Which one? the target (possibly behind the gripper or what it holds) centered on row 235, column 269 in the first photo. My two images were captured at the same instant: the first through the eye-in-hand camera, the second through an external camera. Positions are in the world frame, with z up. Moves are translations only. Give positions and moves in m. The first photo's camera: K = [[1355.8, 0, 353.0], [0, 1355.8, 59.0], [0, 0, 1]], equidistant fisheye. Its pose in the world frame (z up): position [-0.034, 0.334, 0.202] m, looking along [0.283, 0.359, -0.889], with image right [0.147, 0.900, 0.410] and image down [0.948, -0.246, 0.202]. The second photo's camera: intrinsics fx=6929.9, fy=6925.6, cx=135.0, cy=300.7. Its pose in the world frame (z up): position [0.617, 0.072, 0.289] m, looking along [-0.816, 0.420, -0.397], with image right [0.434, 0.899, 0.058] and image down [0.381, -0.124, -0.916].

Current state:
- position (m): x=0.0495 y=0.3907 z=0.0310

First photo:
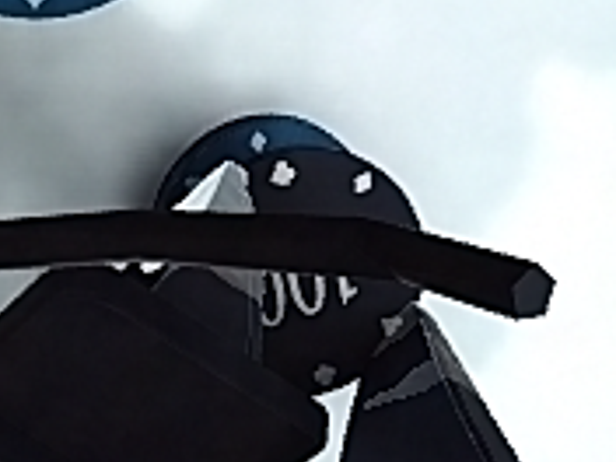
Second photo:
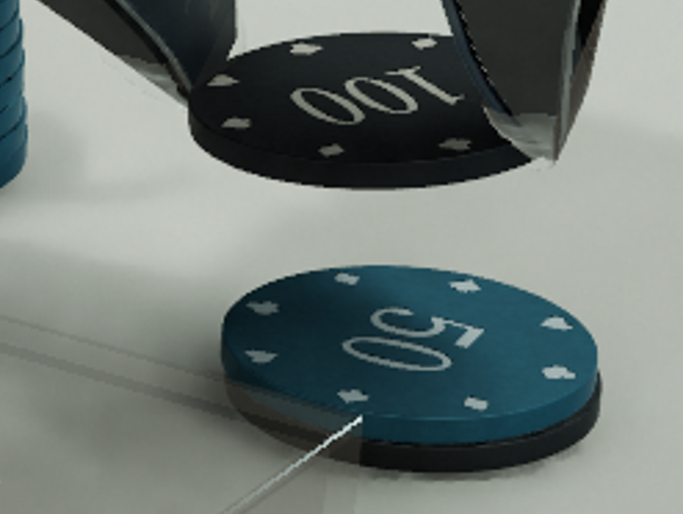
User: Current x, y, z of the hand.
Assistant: x=0.0495 y=0.3907 z=0.0310
